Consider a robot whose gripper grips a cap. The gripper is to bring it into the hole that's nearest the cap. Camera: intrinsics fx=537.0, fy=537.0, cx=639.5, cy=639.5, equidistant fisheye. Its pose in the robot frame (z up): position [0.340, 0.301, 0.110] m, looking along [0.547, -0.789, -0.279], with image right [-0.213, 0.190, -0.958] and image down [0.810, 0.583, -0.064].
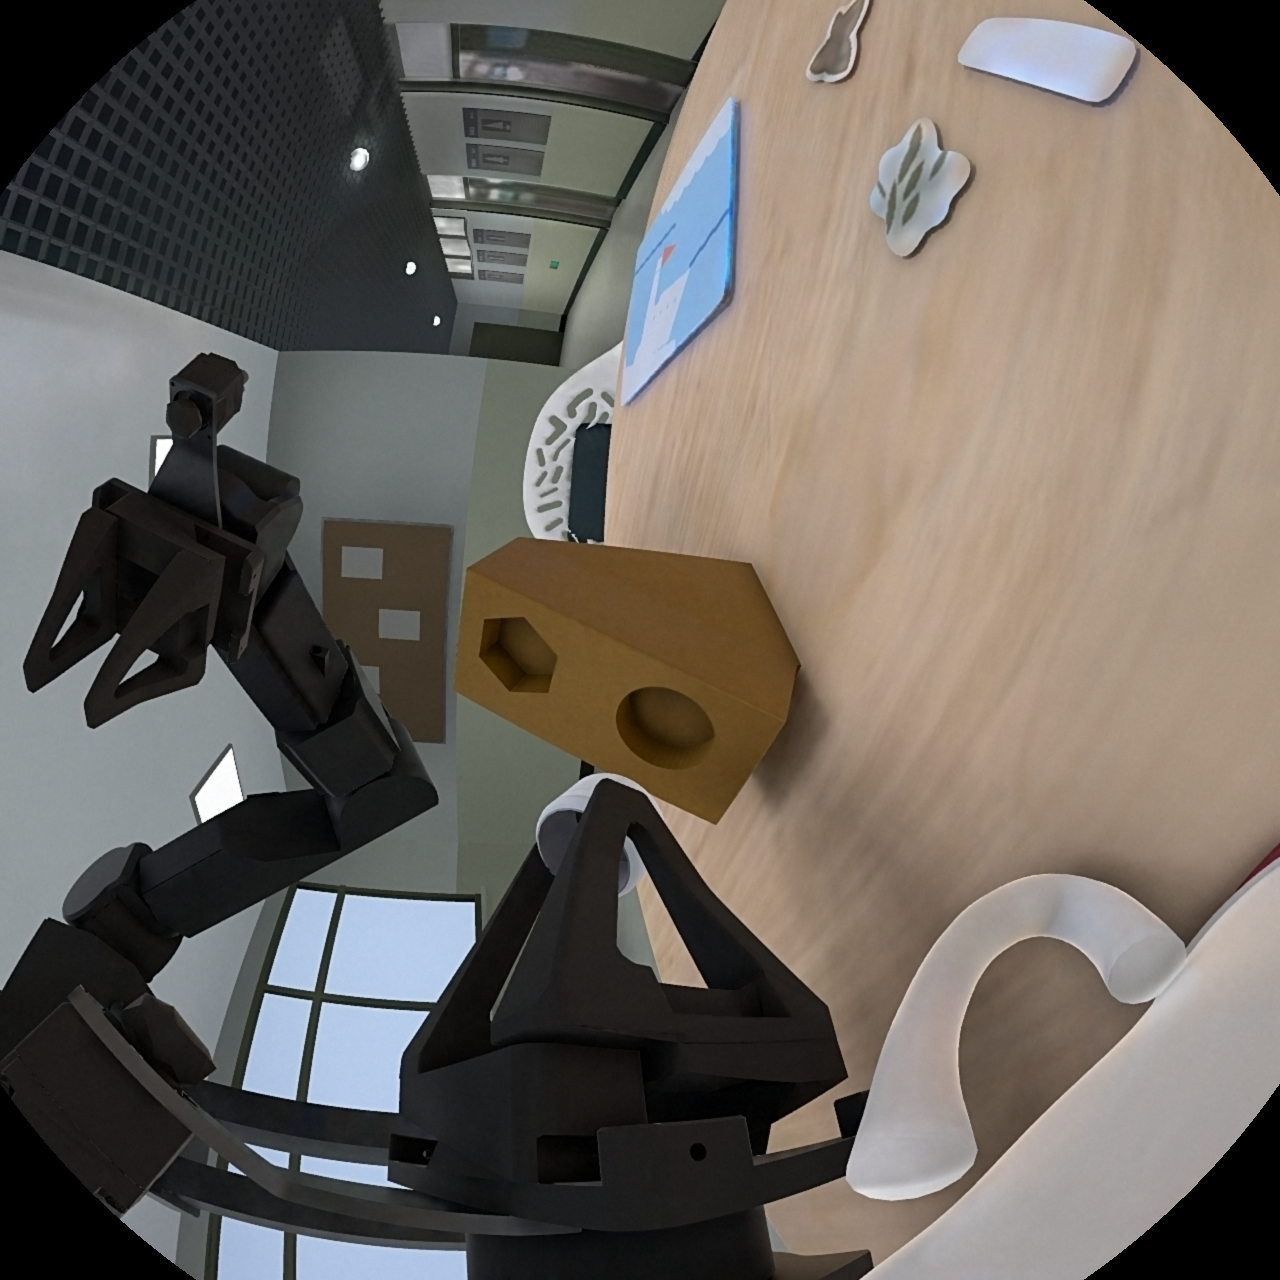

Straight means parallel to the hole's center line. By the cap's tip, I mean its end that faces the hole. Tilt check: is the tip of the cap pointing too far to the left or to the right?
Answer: right
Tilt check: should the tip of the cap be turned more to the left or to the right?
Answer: left
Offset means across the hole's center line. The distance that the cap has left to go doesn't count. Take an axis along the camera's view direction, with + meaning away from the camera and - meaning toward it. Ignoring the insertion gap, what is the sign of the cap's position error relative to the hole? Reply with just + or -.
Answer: +
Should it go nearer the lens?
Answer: Yes
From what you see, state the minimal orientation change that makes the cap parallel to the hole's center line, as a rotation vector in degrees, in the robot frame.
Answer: [-9, 8, -12]
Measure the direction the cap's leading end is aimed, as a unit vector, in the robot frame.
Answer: [0.25, -0.73, -0.64]
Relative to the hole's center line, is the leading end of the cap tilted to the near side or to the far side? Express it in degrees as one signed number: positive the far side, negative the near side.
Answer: 13
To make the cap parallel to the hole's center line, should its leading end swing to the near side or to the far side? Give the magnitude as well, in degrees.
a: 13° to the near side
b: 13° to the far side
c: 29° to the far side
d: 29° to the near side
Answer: a
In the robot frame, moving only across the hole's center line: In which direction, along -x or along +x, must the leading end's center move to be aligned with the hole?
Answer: -x
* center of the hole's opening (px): (664, 730)
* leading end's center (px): (618, 819)
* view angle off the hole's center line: 42°
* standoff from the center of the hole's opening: 36.0 mm
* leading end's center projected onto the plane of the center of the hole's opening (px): (656, 746)
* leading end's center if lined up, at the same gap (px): (625, 803)
